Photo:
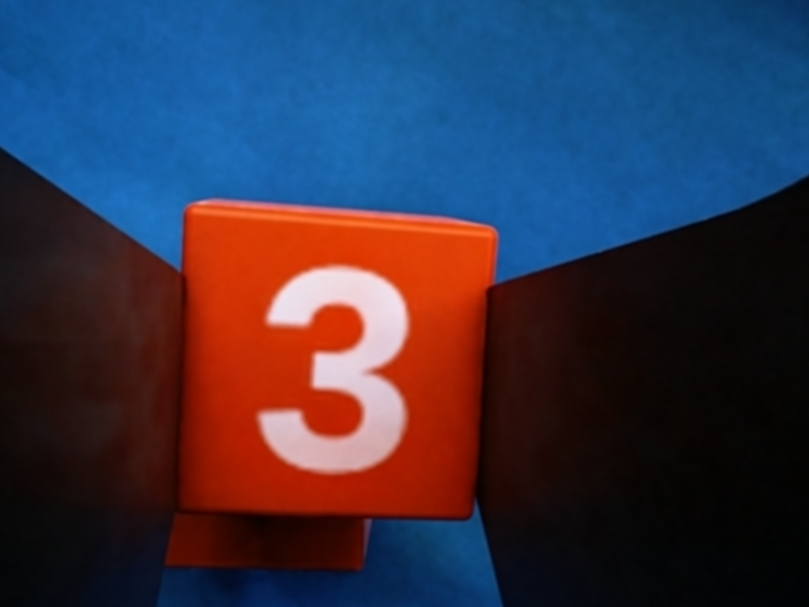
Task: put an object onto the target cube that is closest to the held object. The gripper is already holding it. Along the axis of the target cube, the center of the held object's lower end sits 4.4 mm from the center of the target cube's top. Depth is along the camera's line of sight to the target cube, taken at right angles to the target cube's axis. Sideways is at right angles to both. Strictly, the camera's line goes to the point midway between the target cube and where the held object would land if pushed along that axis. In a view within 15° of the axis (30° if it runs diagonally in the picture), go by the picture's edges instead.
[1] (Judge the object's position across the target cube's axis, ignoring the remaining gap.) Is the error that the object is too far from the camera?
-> No
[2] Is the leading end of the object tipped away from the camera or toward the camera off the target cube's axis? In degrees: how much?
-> 7° away
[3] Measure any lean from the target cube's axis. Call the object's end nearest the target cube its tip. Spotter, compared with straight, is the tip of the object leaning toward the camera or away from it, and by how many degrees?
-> Away from the camera, 7°
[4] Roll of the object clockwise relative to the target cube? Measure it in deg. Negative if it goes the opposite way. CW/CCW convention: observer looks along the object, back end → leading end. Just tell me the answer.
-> +3
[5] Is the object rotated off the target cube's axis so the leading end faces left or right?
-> left
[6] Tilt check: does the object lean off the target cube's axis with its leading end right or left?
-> left
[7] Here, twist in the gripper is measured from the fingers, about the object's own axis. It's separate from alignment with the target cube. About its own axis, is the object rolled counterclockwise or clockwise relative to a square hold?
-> clockwise
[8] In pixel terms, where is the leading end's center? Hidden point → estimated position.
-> (323,328)
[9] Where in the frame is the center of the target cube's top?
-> (251,467)
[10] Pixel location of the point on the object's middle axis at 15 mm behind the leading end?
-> (328,347)
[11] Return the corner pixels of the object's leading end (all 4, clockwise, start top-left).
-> (205,198), (450,217), (432,449), (194,440)
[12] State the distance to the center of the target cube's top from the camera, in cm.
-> 13.9 cm
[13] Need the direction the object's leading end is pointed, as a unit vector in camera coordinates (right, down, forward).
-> [-0.17, -0.16, 0.97]
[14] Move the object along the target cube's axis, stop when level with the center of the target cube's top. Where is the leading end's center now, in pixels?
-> (327,322)
